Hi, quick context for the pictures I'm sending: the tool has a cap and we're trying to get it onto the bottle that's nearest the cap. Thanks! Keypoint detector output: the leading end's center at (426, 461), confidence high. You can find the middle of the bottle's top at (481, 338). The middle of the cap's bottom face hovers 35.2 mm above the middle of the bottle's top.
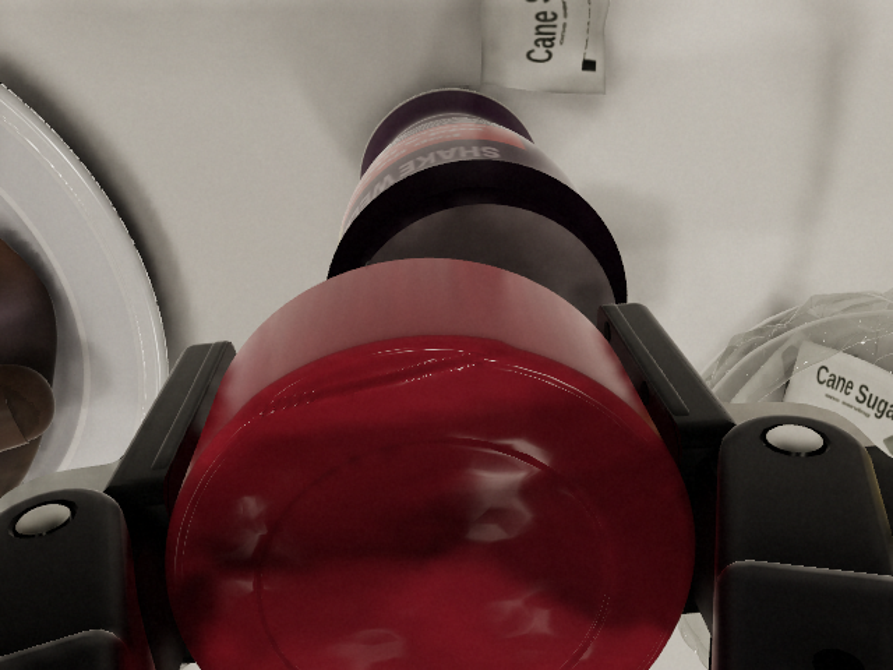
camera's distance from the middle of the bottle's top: 13.1 cm
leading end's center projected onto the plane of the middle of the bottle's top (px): (422, 340)
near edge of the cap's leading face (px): (398, 258)
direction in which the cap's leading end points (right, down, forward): [-0.06, -0.40, 0.91]
